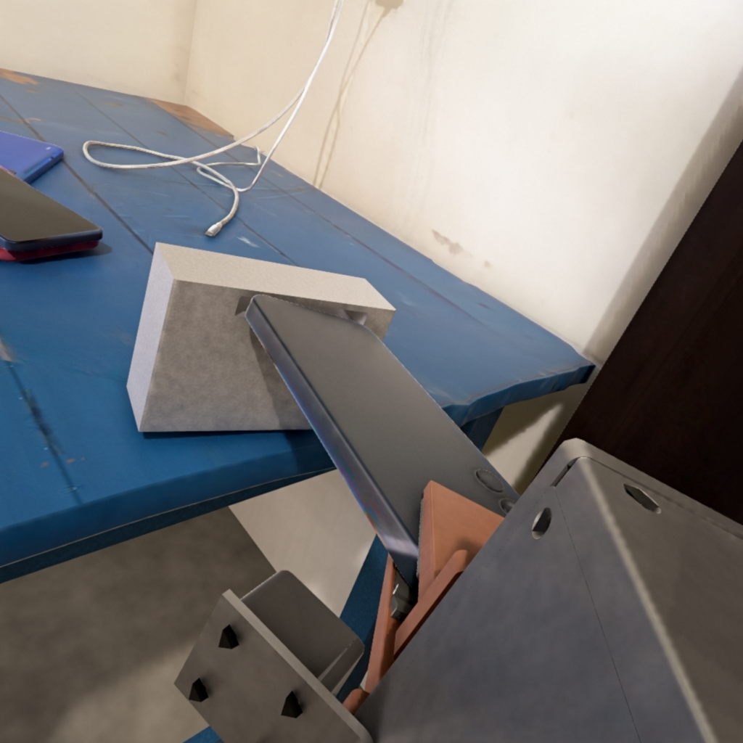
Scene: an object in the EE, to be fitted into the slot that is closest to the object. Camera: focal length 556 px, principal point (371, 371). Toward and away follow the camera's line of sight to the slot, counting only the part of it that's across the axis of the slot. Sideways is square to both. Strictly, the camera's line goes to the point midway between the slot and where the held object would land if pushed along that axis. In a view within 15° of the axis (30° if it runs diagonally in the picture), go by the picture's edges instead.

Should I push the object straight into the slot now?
No. Roll the object 8° counterclockwise, as seen from its rear end. Then push it straight in.
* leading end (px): (307, 316)
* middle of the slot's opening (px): (305, 314)
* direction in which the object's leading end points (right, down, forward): [-0.46, -0.56, 0.69]
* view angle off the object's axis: 38°
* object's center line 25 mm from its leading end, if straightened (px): (326, 341)
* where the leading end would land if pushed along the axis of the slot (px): (305, 313)
